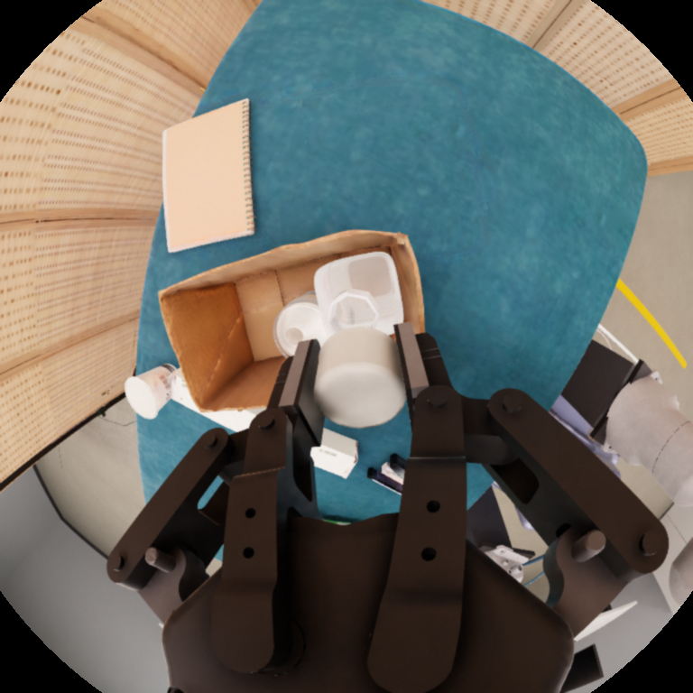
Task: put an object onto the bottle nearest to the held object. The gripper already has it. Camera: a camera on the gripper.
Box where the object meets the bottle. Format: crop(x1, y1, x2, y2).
crop(300, 250, 470, 420)
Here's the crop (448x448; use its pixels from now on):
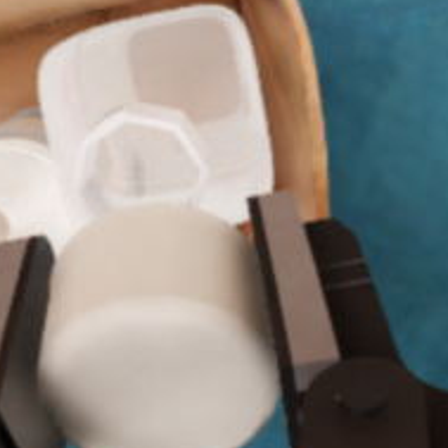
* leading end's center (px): (159,294)
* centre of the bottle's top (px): (138,182)
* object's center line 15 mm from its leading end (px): (158,367)
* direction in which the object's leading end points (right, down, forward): [0.04, -0.60, 0.80]
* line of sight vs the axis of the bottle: 15 degrees
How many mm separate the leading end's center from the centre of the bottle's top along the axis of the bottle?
Can't tell exactly from nearly end-on: roughly 27 to 42 mm. A side view would help.
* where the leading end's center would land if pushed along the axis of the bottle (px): (174,225)
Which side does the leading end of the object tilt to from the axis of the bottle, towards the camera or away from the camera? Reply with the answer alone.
towards
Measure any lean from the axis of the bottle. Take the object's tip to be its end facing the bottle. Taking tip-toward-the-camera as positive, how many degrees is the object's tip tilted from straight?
16 degrees
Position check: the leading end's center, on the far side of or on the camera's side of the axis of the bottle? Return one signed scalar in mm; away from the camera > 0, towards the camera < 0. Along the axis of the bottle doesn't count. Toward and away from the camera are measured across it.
6
